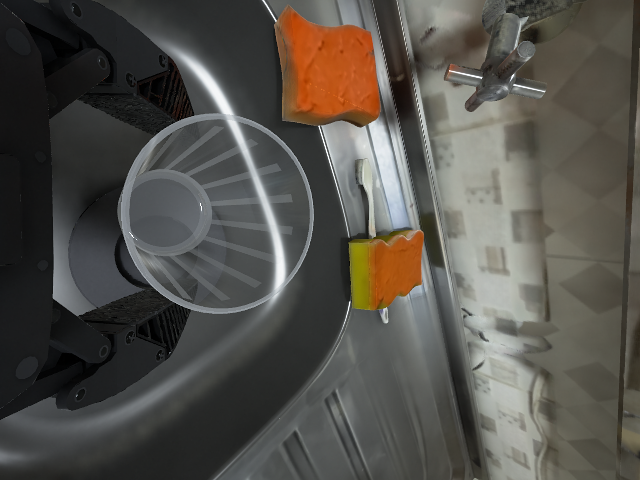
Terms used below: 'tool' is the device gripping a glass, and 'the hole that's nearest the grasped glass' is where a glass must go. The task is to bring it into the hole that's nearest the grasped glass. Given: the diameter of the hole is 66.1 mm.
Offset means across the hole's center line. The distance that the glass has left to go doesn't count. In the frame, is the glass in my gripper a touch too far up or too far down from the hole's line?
up
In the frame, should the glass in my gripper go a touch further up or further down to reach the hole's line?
down
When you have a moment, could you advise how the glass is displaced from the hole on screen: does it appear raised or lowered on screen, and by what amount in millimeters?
Raised, 34.9 mm
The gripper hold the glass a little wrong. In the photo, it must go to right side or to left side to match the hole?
Right side
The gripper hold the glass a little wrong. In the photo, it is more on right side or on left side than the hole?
Left side
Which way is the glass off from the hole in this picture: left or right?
left
